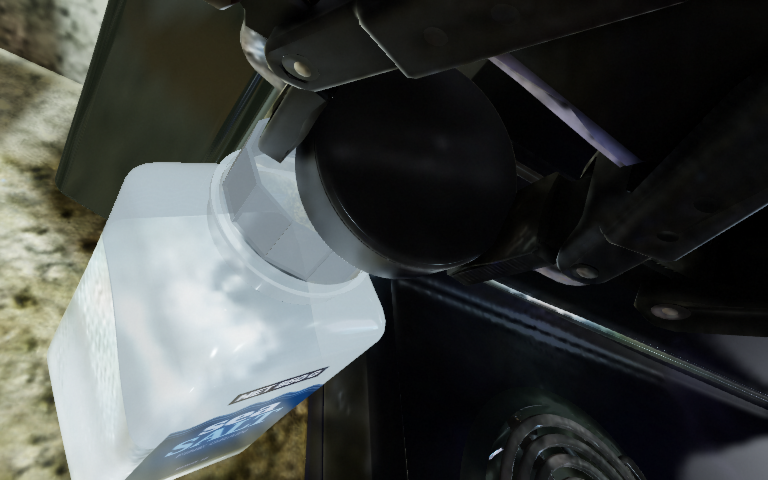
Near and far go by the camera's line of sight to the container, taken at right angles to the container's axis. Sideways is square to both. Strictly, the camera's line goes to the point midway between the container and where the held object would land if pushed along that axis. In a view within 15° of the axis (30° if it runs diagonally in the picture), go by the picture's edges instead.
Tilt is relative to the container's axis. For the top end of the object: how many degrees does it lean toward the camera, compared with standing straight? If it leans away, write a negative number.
+27°
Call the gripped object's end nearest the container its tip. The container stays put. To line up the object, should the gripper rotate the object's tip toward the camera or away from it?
Rotate the tip 27° toward the camera.
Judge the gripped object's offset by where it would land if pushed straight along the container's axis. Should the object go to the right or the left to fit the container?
It should go to the left.
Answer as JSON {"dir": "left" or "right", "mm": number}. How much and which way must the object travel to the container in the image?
{"dir": "left", "mm": 12.9}
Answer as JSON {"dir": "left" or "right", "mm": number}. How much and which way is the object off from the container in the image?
{"dir": "right", "mm": 12.9}
